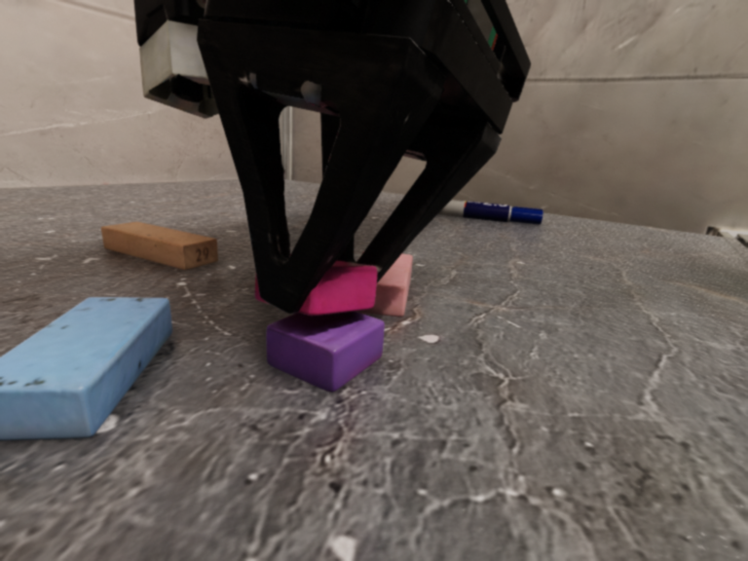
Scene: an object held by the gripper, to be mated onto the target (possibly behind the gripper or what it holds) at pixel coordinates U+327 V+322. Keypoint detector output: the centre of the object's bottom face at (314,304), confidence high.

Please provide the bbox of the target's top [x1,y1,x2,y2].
[264, 300, 386, 351]
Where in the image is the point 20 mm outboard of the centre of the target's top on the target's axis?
(329,267)
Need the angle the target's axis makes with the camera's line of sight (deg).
66
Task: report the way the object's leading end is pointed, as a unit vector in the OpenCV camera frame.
[-0.09, 0.99, 0.11]
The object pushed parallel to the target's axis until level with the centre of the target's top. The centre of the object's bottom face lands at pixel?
(314,317)
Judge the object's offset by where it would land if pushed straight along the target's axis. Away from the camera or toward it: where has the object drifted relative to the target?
Away from it
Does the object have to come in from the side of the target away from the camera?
Yes
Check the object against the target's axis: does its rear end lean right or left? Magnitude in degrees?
3° right
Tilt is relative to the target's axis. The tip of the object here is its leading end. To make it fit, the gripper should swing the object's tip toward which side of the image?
Right
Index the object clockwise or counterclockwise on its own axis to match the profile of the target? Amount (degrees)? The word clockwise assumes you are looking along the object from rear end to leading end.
9° counterclockwise
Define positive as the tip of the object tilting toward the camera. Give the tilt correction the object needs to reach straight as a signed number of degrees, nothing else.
-12
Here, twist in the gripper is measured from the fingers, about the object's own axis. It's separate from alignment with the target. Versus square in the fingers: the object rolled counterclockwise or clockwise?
Clockwise
